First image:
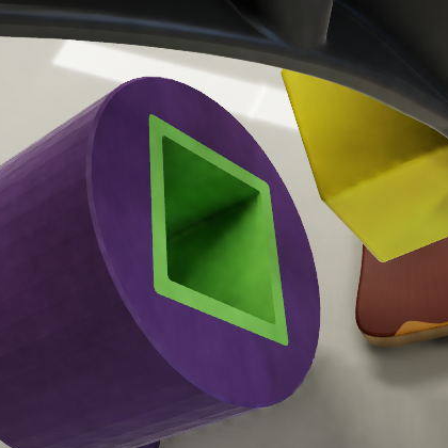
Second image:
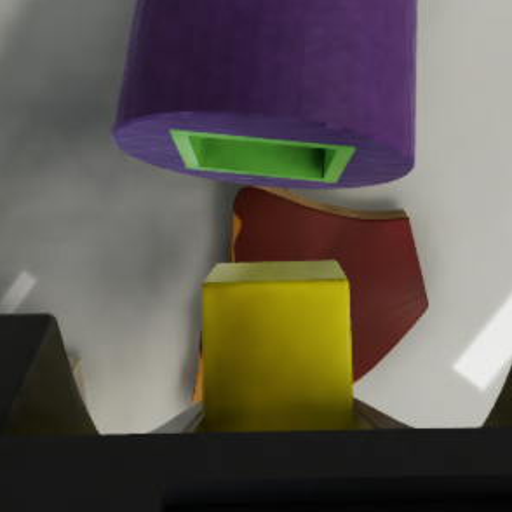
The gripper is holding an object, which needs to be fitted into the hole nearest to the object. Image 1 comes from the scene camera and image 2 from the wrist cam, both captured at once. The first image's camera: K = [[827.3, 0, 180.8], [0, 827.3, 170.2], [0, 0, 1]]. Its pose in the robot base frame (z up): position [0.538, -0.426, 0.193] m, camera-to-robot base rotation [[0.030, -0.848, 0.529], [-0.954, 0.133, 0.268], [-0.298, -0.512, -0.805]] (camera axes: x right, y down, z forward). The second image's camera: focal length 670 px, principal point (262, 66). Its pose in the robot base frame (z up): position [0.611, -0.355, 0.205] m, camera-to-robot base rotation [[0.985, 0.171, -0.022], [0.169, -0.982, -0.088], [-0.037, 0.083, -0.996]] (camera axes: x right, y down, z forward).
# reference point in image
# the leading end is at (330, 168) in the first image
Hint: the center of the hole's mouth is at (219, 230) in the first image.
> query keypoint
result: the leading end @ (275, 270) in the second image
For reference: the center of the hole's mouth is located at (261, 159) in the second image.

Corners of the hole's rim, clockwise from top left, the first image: (161, 134), (260, 191), (276, 325), (167, 279)
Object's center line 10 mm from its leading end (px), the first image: (381, 145)
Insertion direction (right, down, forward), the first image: [-0.73, 0.40, 0.55]
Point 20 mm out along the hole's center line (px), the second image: (252, 251)
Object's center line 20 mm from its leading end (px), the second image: (278, 367)
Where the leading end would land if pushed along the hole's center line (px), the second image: (284, 166)
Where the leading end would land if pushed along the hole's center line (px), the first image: (233, 215)
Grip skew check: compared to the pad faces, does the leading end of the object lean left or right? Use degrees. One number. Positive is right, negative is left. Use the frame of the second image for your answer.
-0.6
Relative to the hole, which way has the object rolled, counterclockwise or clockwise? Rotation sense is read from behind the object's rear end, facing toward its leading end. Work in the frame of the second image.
Counterclockwise
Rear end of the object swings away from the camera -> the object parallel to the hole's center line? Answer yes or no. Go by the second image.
No
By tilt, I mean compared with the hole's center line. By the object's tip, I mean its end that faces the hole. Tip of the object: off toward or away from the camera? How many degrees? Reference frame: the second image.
Toward, 11.8°
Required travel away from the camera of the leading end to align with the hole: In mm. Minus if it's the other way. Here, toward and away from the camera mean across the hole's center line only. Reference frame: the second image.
-5
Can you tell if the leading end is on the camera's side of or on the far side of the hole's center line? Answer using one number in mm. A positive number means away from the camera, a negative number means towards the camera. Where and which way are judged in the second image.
5
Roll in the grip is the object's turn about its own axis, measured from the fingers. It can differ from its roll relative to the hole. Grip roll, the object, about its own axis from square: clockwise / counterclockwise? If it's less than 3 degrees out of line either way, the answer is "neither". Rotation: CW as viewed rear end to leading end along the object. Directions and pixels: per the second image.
neither
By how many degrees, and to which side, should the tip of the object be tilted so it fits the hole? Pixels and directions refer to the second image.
7.1° to the right
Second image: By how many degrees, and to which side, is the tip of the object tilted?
7.1° to the left
